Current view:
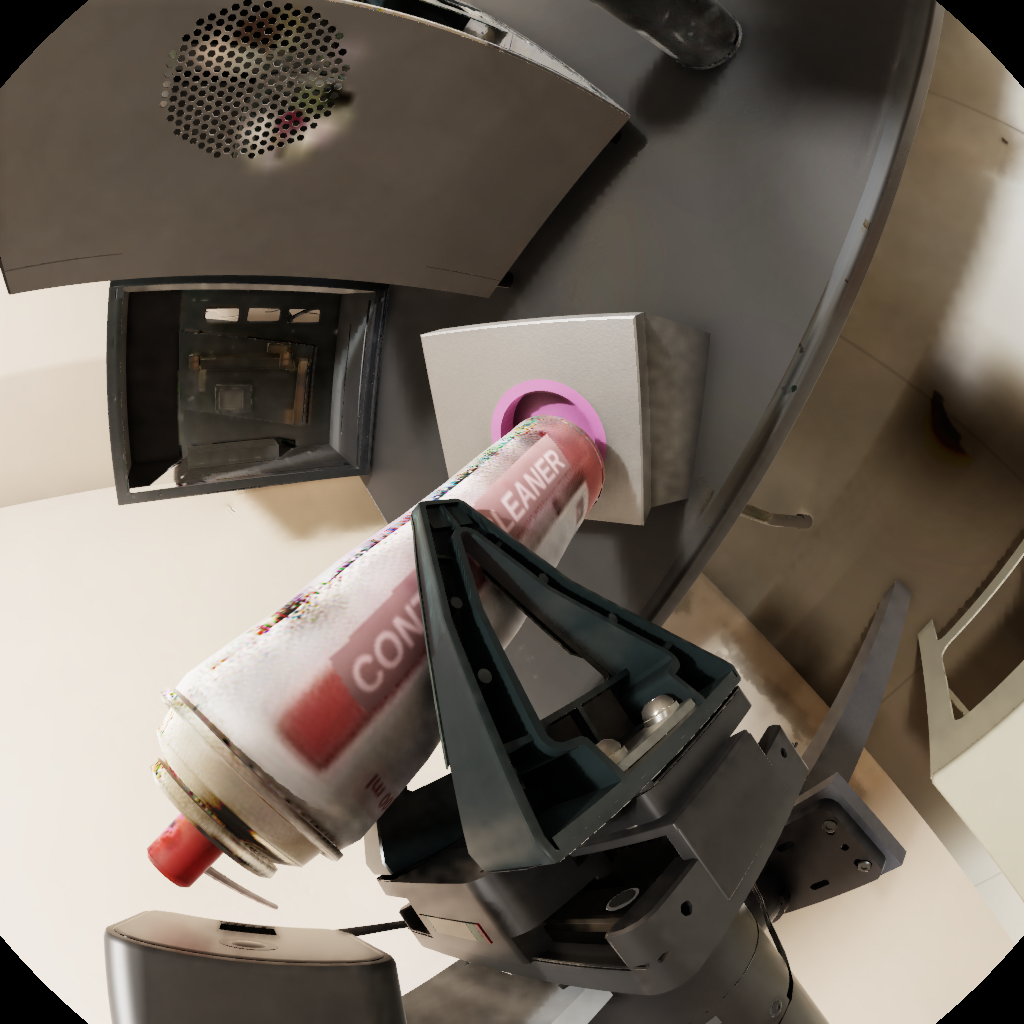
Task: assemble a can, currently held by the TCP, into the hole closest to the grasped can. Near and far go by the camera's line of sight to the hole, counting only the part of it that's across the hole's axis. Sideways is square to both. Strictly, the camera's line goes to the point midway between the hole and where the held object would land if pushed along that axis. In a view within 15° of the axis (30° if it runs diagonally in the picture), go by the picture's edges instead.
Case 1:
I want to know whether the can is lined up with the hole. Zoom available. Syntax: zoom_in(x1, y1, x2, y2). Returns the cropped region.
zoom_in(210, 300, 710, 800)
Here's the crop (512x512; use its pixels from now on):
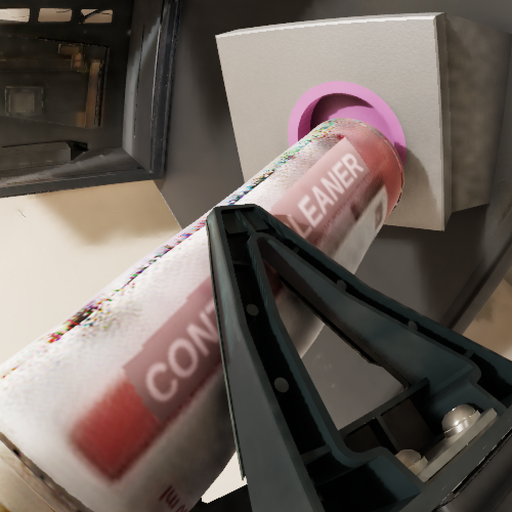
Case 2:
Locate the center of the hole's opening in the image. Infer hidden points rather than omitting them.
(344, 144)
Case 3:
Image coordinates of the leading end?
(351, 171)
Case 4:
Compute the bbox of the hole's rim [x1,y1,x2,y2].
[297, 93, 394, 193]
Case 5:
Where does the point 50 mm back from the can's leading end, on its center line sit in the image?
(295, 230)
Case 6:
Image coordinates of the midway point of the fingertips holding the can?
(197, 278)
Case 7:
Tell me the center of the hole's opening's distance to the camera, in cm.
21.5 cm
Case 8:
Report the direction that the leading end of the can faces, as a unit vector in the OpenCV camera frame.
[0.44, -0.47, 0.76]
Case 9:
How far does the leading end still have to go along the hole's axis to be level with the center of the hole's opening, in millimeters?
19.8 mm
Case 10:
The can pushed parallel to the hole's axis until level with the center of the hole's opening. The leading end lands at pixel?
(367, 154)
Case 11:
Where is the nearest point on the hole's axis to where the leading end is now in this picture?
(326, 160)
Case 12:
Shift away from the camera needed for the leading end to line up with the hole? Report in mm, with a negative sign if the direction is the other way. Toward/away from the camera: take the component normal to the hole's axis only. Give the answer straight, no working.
5.4
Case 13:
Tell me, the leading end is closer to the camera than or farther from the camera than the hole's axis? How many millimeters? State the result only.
closer, 5.4 mm
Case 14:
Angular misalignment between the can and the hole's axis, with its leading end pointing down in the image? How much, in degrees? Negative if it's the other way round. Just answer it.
0
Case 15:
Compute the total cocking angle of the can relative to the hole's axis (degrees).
0 degrees
